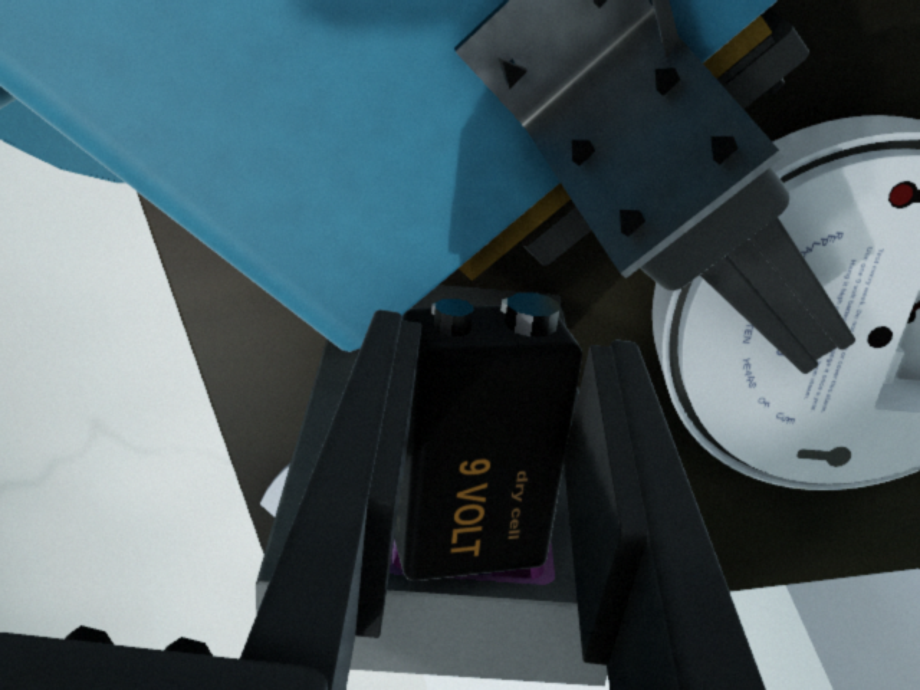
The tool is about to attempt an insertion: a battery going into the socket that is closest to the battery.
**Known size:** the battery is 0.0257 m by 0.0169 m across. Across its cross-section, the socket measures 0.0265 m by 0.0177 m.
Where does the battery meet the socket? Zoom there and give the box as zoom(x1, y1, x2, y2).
zoom(190, 210, 670, 690)
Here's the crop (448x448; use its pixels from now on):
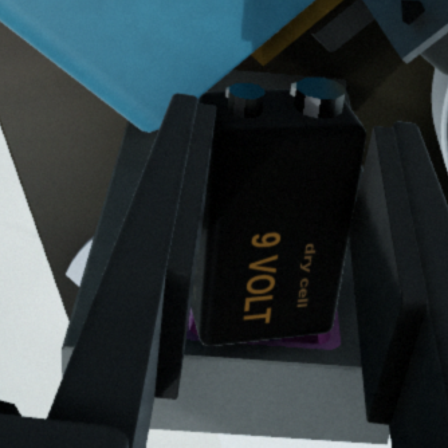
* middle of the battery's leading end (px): (257, 313)
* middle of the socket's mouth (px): (259, 307)
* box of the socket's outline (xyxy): [187, 273, 330, 344]
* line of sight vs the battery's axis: 49°
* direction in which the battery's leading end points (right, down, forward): [-0.09, 0.87, 0.48]

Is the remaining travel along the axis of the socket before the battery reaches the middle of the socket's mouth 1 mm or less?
yes
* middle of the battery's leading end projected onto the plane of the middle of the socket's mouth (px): (257, 315)

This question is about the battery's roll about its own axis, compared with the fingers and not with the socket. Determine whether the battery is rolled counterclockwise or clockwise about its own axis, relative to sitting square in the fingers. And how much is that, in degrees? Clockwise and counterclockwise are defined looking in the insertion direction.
counterclockwise, 16°

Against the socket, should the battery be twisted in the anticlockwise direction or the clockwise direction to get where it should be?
clockwise

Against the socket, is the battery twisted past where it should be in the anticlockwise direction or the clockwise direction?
anticlockwise

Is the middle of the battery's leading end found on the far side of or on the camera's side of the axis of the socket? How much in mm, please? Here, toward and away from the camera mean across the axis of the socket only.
camera's side, 2.5 mm
